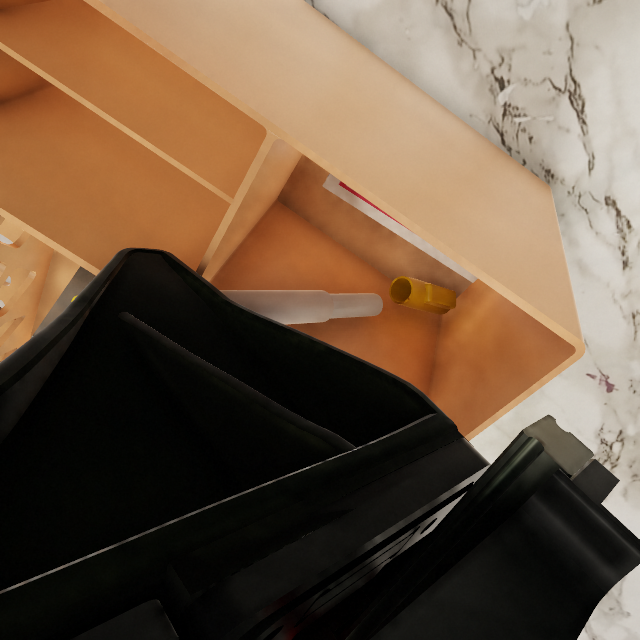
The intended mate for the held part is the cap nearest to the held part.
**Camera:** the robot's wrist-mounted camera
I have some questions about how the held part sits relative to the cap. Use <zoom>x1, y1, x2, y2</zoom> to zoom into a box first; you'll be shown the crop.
<zoom>280, 220, 420, 360</zoom>
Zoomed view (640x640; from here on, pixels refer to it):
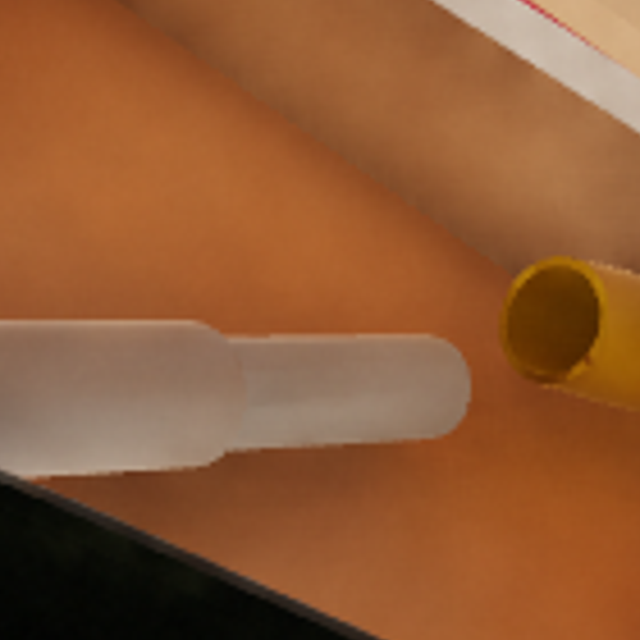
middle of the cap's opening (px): [553, 320]
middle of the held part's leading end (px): [428, 387]
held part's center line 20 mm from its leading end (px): [251, 392]
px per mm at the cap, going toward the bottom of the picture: 13.4
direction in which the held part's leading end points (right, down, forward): [0.68, -0.04, 0.74]
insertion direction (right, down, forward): [0.66, 0.11, 0.75]
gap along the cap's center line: 8 mm
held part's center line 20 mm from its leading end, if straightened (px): [256, 347]
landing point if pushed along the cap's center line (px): [493, 401]
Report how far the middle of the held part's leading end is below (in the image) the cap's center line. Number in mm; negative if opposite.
7
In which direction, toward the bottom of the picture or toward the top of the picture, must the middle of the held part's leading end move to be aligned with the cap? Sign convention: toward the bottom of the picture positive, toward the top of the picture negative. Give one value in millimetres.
-7
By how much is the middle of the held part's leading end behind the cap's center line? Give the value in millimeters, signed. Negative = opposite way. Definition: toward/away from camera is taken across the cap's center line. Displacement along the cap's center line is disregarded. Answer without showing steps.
3
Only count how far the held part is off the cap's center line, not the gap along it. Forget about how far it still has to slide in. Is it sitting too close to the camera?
No
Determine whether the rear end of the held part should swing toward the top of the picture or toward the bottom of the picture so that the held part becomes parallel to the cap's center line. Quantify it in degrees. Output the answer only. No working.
9° up
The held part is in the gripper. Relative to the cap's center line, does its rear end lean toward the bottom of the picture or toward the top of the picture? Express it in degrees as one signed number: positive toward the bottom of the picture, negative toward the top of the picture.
9
